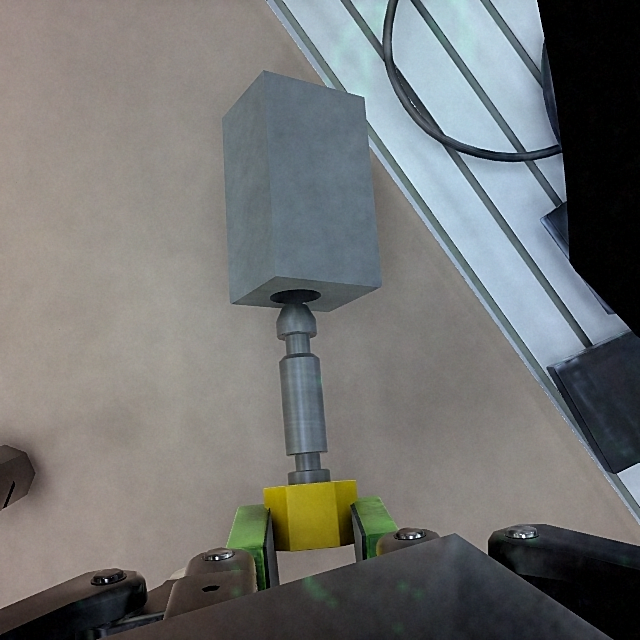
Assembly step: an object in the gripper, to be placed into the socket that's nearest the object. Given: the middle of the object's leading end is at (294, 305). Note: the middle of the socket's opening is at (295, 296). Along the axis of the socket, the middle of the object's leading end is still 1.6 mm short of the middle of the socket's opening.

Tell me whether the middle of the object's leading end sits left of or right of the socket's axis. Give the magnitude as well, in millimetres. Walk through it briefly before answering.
Leading end at (294, 305), socket at (295, 296)
Gap along the axis ≈ 1.6 mm
Pushed straight in, it lands at (294, 299)
Its miss has a component of 1.4 px left
Scale that way ≈ 4.08 px/mm
Offset = 1.4 / 4.08 = 0.3 mm
Answer: left, 0.3 mm
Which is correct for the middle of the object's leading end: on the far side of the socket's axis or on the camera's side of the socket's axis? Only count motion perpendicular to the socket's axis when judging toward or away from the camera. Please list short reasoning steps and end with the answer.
Leading end at (294, 305), socket at (295, 296)
Gap along the axis ≈ 1.6 mm
Pushed straight in, it lands at (294, 299)
Its miss has a component of 2.7 px away from the camera
Scale that way ≈ 1.11 px/mm
Offset = 2.7 / 1.11 = 2.4 mm
Answer: far side
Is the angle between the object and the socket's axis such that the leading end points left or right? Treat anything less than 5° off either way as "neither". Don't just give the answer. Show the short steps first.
Leading end at (294, 305)
50 mm back along its center line: (312, 515)
If it were straight, that would be at (308, 515)
The difference has a component of 4.4 px right
At about 4.34 px/mm, that's 4.4 / 4.34 = 1.0 mm
Its rear end leans asin(1.0 / 50) = 1° that way, so its leading end points left
Answer: neither
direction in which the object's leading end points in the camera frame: [-0.09, -0.97, 0.23]
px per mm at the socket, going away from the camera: 1.1
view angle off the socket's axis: 74°
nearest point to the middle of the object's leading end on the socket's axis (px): (295, 303)
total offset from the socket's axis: 2.5 mm
